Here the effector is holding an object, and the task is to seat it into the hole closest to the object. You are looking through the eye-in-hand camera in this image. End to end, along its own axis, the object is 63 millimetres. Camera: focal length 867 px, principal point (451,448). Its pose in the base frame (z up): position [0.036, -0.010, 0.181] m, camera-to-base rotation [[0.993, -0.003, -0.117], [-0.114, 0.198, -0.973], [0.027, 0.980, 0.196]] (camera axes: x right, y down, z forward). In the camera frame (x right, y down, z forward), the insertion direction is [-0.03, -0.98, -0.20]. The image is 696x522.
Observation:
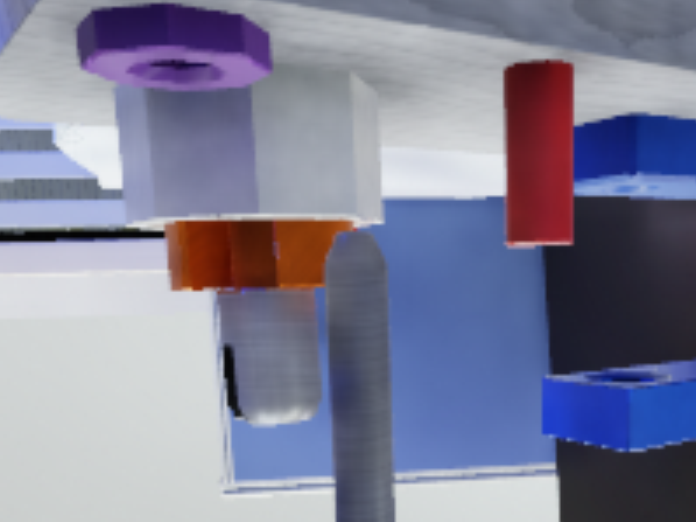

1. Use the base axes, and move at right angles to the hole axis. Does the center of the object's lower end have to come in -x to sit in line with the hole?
Yes
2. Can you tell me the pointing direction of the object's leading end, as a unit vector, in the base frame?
[0.01, -0.01, -1.00]
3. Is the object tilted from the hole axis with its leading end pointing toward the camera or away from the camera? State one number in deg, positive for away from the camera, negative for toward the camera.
0
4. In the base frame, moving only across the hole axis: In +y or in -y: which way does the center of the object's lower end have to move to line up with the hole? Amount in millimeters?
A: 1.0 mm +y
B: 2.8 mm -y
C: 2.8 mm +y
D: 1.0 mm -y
C
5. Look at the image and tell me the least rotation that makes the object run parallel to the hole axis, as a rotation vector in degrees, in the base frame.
[0, 0, 0]
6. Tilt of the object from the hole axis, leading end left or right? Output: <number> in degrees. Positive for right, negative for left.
+1
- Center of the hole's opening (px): (178,72)
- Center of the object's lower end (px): (354,231)
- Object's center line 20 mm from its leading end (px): (361,412)
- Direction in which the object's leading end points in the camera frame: [-0.02, -0.98, -0.19]
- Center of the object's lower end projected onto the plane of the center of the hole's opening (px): (346,68)
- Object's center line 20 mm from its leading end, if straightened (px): (363,412)
